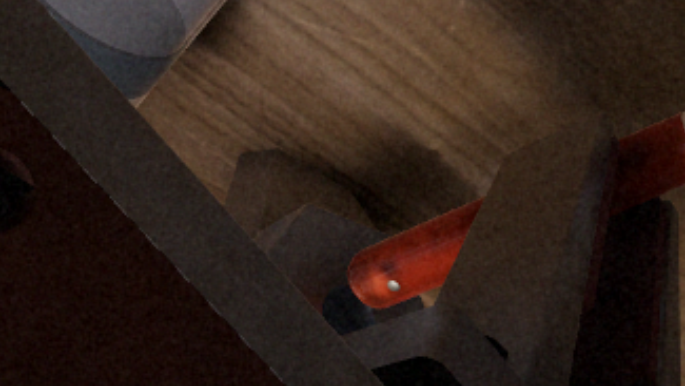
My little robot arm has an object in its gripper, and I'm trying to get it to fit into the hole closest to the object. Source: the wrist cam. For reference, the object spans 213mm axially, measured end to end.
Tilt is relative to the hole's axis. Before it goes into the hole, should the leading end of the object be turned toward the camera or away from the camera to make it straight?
away
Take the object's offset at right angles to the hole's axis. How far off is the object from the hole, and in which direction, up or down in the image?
6.4 mm up
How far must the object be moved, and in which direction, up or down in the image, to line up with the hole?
6.4 mm down
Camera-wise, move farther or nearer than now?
Nearer
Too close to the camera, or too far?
Too far.
